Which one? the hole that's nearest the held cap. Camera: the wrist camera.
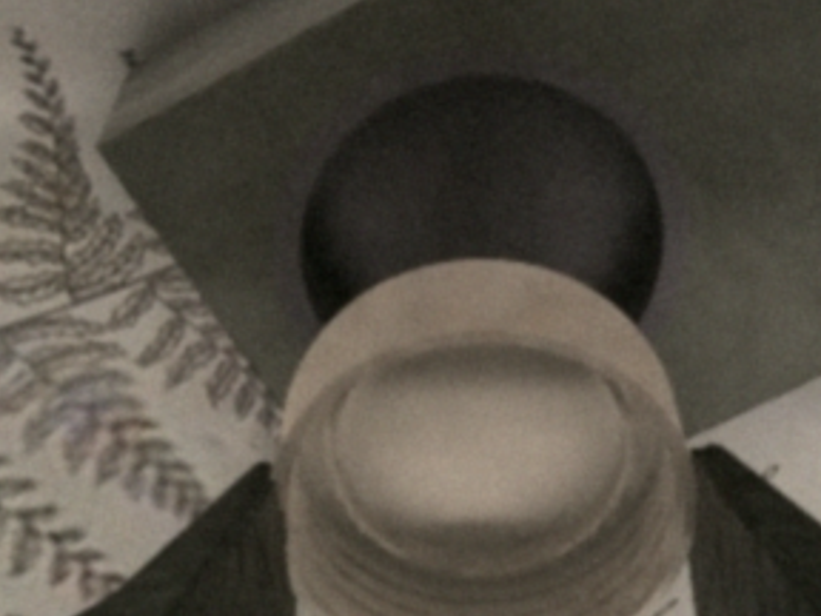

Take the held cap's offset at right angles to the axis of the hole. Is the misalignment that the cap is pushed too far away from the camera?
Yes
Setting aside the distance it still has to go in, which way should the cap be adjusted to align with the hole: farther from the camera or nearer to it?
Nearer
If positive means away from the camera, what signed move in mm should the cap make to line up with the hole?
-9.7 mm
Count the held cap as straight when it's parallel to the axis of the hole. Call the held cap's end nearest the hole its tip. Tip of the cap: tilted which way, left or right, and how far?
3° to the right
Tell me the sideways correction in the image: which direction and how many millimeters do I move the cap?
Right, 3.5 mm
